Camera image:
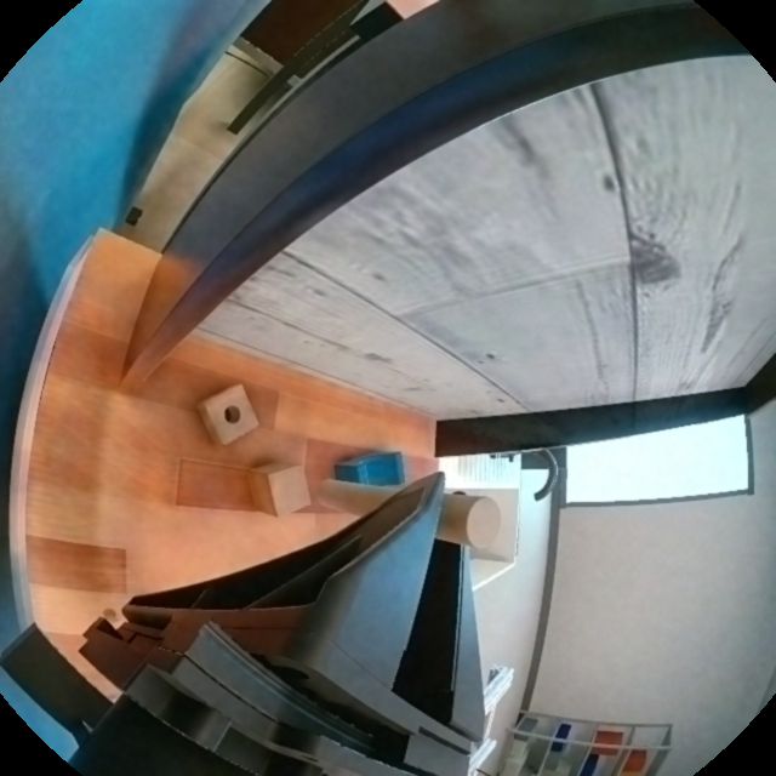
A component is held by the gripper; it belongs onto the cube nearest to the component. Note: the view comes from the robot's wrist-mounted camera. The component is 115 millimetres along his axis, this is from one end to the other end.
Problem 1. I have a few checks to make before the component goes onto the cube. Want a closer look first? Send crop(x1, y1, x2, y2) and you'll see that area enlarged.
crop(230, 340, 430, 540)
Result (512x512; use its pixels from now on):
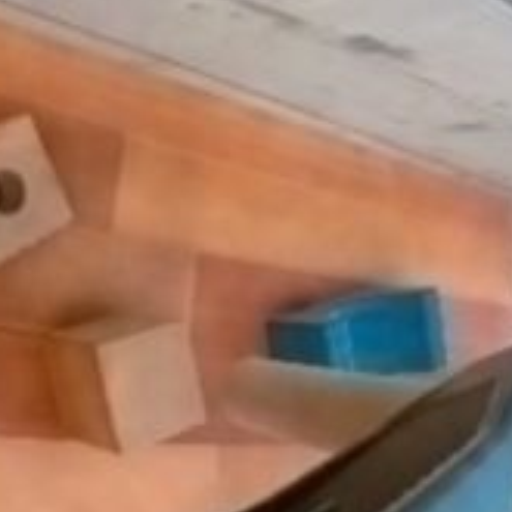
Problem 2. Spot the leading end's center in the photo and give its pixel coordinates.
x=251, y=392
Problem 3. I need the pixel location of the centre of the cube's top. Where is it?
x=154, y=385
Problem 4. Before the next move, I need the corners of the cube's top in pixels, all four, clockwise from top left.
x=95, y=344, x=186, y=316, x=207, y=422, x=121, y=457
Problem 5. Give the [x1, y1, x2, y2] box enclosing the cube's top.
[95, 316, 207, 457]
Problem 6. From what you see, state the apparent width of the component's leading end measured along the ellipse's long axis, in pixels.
69 px
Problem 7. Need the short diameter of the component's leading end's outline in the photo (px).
64 px
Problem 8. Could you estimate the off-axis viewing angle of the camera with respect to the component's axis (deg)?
23°
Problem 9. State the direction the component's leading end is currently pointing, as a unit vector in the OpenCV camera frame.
[-0.54, 0.20, 0.82]
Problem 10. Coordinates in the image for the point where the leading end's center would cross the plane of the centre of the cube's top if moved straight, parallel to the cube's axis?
x=155, y=375
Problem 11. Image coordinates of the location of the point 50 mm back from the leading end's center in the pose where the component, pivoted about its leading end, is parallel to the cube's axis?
x=431, y=416
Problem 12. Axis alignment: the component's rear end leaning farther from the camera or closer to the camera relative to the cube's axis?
Closer
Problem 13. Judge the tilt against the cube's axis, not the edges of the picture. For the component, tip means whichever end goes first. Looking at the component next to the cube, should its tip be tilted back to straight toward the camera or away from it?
Its tip should be tilted back toward the camera.
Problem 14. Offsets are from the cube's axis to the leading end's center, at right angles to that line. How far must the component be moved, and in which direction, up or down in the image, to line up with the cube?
3 mm down
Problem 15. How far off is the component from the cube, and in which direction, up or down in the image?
3 mm up
